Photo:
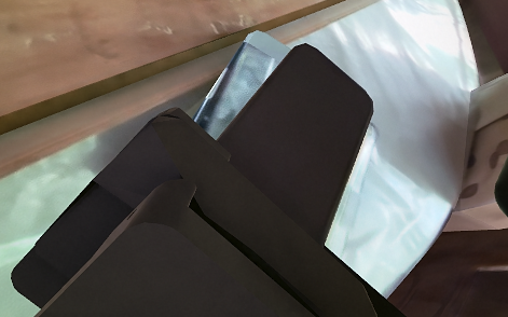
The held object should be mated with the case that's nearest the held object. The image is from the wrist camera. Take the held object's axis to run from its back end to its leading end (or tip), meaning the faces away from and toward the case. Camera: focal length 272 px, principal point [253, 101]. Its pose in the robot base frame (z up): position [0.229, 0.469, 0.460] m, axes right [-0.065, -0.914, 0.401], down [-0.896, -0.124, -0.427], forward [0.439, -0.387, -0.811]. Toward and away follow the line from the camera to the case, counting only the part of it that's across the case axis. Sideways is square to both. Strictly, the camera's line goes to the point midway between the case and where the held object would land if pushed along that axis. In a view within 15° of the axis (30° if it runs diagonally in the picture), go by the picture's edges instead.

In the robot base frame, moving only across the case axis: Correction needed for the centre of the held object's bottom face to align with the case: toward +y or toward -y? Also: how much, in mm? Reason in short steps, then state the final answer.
Move toward the bottom of the picture ≈ -12.4 mm, along [-0.85, -0.52, 0.00]
Move further from the camera ≈ -0.2 mm, along [0.52, -0.85, 0.00]
y: -12.4 × -0.52 + -0.2 × -0.85 = 6.6 mm
Final answer: 6.6 mm +y

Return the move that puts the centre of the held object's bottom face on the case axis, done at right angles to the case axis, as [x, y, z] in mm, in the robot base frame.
[10.4, 6.6, 0.0]

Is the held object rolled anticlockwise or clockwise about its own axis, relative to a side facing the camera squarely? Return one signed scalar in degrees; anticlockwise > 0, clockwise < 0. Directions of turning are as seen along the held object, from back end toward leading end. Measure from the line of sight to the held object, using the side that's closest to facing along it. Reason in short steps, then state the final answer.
Across its leading end, its midline runs from [245, 103] to [339, 184]
Square to the camera, that would run from [260, 92] to [328, 201]
So it's rolled about 22° anticlockwise
Final answer: 22

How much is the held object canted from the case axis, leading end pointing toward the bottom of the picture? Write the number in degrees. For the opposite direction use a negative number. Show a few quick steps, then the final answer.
Leading end at [292, 144]
10 mm back along its center line: [301, 139]
If it were straight, that would be at [301, 139]
The difference has a component of 0.2 px toward the top of the picture
At about 1.73 px/mm, that's 0.2 / 1.73 = 0.1 mm
Its back end leans asin(0.1 / 10) = 1° that way, so its leading end points toward the bottom of the picture
Final answer: 1

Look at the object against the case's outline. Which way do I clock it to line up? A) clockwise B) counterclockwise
B

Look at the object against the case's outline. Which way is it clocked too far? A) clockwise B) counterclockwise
A

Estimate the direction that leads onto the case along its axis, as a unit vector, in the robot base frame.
[0.00, 0.00, -1.00]

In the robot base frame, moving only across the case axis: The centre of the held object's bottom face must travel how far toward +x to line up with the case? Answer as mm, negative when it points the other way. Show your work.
Move toward the bottom of the picture ≈ -12.4 mm, along [-0.85, -0.52, 0.00]
Move further from the camera ≈ -0.2 mm, along [0.52, -0.85, 0.00]
x: -12.4 × -0.85 + -0.2 × 0.52 = 10.4 mm
Final answer: 10.4

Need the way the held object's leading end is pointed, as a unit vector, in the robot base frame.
[-0.02, 0.01, -1.00]

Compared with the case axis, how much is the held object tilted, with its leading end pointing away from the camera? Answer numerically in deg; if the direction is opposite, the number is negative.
-1
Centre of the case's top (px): [261, 141]
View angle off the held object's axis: 38°
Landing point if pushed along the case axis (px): [271, 156]
